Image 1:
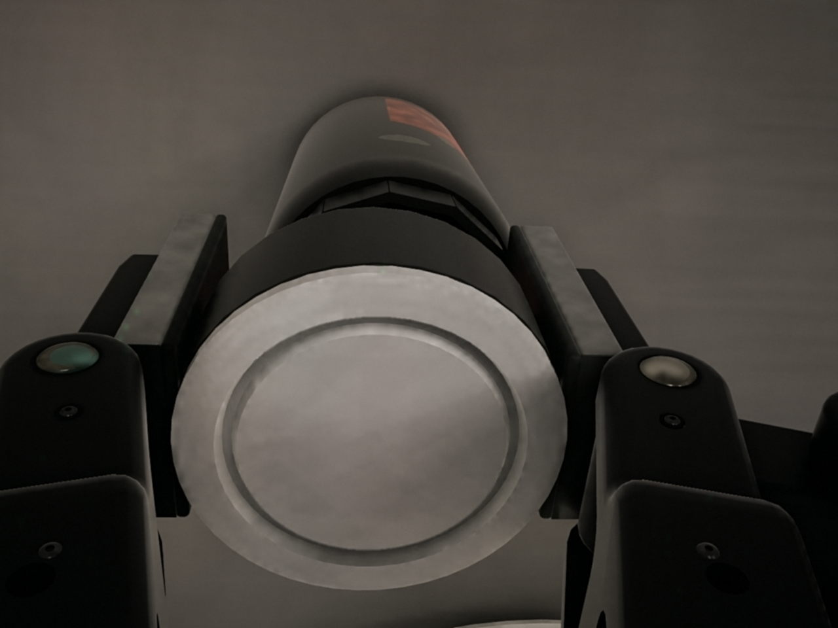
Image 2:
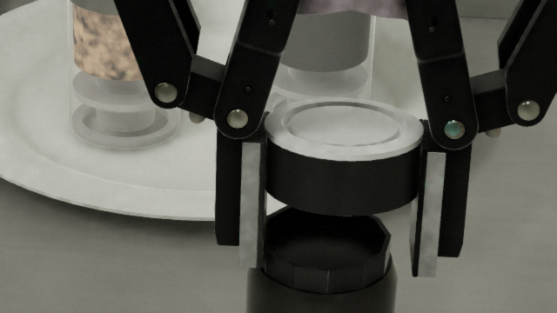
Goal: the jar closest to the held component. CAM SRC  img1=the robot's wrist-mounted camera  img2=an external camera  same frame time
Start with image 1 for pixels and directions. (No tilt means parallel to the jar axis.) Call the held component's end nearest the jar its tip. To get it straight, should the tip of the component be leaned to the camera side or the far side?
Lean it 6° to the far side.
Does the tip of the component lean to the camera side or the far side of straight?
It leans to the camera side, by 6°.
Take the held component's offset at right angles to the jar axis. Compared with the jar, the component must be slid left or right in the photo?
Right
